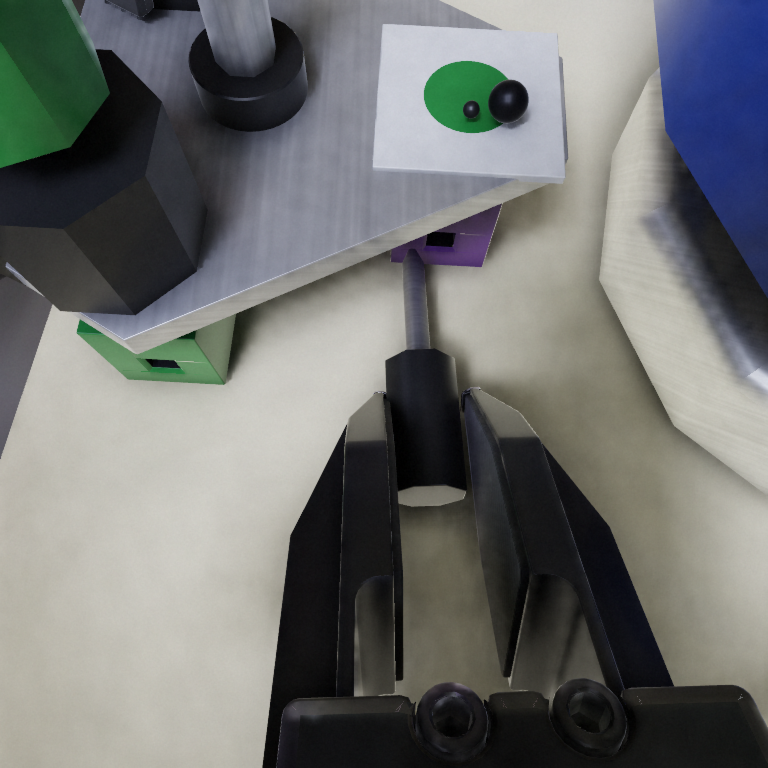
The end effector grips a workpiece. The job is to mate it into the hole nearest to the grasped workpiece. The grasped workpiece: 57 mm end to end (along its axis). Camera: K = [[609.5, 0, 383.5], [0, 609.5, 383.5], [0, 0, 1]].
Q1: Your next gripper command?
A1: Swing the workpiece's back end 6 degrees left and 6 degrees to the far side, pivoting on its leading end. Shift the workpiece 6.4 mm right and 1.8 mm to the near side. Then slide it straight in.
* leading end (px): (411, 250)
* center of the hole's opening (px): (440, 241)
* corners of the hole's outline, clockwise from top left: (427, 232), (455, 233), (453, 249), (426, 248)
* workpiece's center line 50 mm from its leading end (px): (425, 460)
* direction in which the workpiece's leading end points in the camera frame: [-0.03, -0.90, 0.44]
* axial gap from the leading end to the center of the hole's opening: 1.4 mm
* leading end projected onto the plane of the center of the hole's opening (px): (412, 244)
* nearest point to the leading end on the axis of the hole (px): (440, 246)
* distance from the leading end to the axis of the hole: 6.6 mm
